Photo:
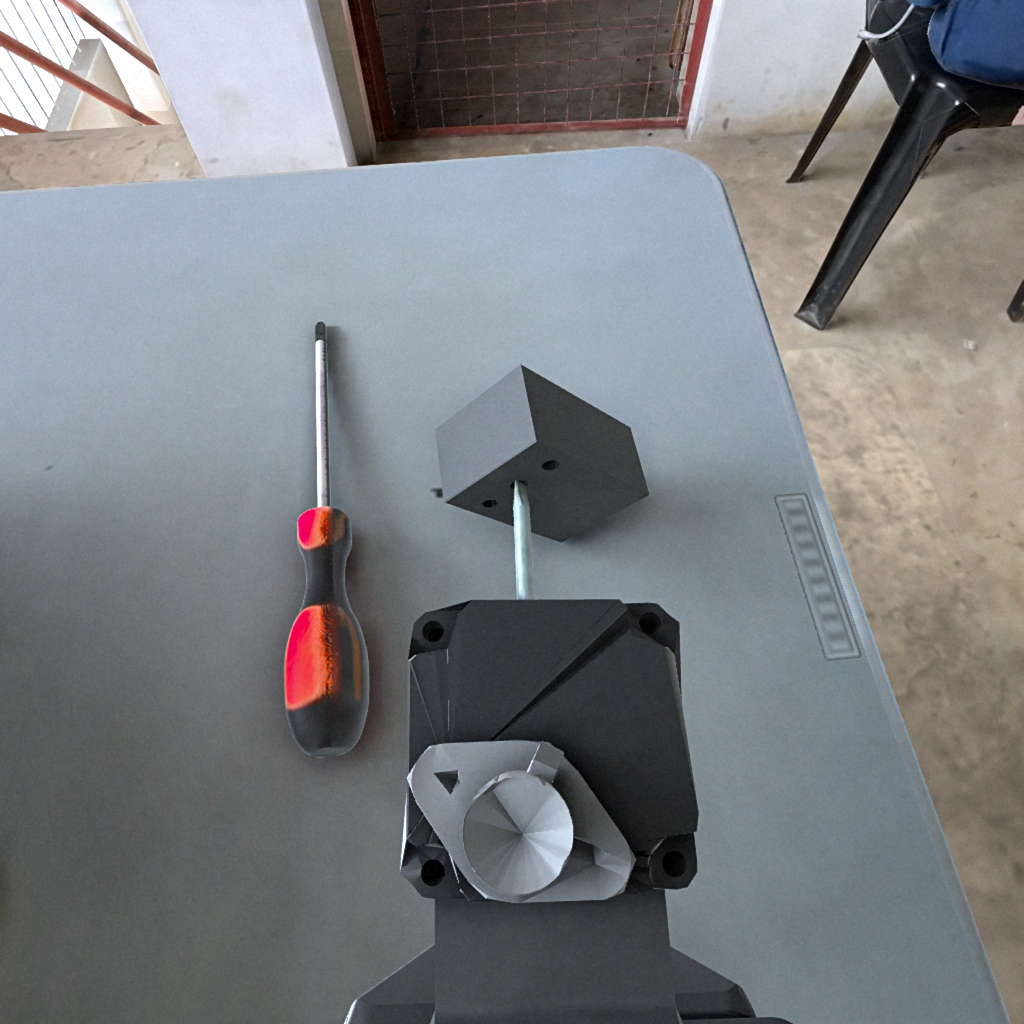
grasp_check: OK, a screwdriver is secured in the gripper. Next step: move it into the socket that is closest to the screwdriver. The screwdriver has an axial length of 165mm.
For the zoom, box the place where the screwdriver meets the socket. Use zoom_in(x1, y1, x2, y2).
zoom_in(480, 450, 580, 550)
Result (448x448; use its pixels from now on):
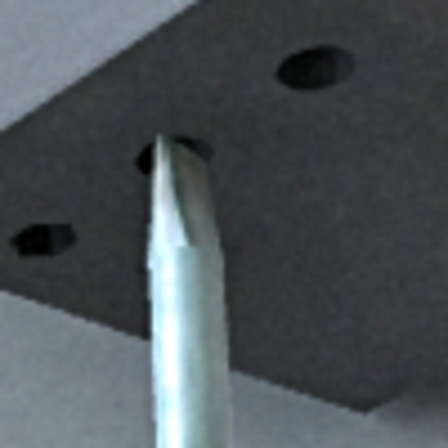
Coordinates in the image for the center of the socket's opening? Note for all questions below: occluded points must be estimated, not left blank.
(175, 157)
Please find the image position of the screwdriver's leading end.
(181, 150)
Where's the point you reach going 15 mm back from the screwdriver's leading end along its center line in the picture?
(187, 292)
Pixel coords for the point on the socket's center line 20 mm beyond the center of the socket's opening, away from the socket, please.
(213, 366)
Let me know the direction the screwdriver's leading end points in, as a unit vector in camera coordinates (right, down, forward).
[-0.03, -0.78, 0.62]
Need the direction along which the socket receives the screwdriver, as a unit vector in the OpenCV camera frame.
[-0.15, -0.87, 0.47]
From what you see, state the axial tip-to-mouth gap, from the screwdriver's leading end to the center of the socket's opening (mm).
2.2
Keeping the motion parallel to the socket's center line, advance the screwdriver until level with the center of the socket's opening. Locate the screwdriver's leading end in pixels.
(176, 127)
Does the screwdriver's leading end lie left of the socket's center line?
no
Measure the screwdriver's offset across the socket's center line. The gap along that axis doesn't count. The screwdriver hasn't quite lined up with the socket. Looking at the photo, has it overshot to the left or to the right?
It has overshot to the right.
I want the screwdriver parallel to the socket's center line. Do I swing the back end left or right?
right
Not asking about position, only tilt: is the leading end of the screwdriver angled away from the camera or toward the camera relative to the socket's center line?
away
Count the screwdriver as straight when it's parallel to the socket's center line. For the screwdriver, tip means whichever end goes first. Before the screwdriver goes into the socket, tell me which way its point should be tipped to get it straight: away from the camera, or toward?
Toward
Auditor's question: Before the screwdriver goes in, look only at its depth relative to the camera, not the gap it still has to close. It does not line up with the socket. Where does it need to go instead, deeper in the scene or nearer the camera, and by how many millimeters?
Deeper in the scene, 4.8 mm
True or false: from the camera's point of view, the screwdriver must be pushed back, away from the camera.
True
